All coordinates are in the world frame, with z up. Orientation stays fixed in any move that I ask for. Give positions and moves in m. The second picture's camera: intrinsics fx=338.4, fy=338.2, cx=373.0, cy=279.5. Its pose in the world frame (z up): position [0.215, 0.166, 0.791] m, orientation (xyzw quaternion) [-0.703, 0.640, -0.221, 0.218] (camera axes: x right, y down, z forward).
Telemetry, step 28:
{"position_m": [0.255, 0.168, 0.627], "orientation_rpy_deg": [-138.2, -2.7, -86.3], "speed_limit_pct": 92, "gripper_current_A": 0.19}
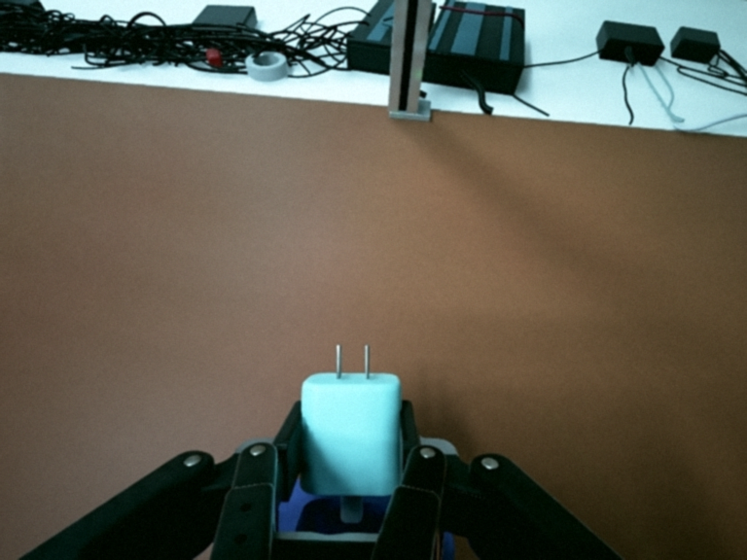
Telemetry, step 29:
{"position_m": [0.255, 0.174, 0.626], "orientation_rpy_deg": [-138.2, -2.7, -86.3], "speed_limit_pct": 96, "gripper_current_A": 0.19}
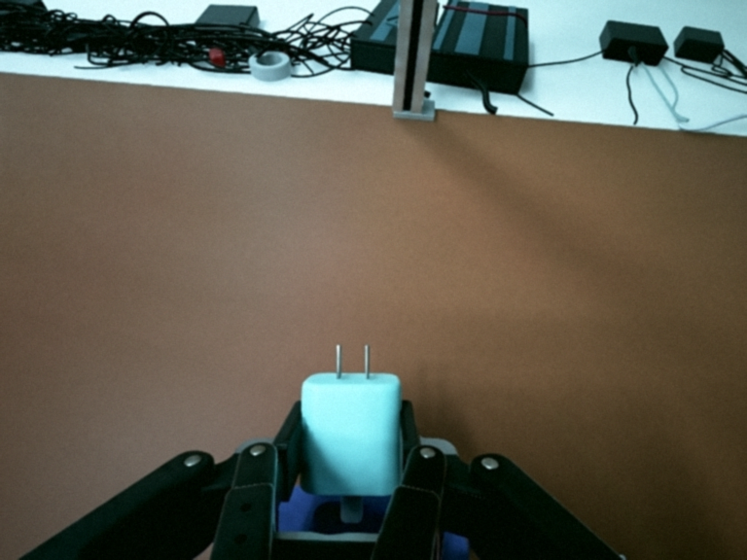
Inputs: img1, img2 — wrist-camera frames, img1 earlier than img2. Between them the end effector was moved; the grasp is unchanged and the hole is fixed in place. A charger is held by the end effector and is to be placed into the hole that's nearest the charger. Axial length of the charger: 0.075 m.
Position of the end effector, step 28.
[0.255, 0.168, 0.627]
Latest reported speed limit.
96%
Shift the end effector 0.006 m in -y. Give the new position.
[0.255, 0.168, 0.626]
